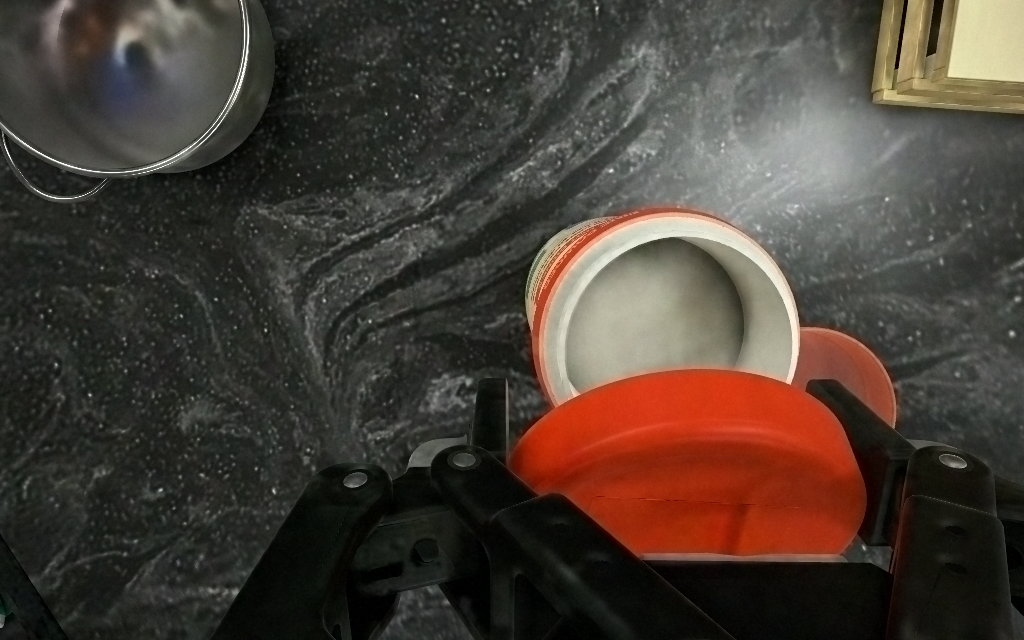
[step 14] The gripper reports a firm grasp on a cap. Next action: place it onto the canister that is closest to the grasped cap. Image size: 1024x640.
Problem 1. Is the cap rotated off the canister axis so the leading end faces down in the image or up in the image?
Up

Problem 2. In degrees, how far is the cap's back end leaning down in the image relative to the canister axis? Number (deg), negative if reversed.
35

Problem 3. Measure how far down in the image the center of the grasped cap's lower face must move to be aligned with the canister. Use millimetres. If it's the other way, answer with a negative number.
-23

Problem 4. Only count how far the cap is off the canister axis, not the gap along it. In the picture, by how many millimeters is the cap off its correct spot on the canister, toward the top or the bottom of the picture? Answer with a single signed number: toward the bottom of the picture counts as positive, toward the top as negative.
+23 mm

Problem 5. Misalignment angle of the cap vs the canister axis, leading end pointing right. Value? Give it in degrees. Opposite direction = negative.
1

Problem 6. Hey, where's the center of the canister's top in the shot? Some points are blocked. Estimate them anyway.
(678, 351)

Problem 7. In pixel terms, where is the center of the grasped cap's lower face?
(670, 481)

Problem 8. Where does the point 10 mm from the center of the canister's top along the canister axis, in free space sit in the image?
(689, 358)

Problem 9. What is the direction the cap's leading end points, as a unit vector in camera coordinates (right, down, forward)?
[0.01, -0.68, 0.74]

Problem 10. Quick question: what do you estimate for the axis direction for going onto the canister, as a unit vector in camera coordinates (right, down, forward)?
[-0.01, -0.13, 0.99]

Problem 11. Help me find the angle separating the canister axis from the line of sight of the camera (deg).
18 degrees

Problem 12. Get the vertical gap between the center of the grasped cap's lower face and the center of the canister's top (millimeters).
32 mm

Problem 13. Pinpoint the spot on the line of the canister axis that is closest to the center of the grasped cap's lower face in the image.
(718, 378)

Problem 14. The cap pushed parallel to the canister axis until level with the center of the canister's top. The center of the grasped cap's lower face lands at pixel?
(640, 436)
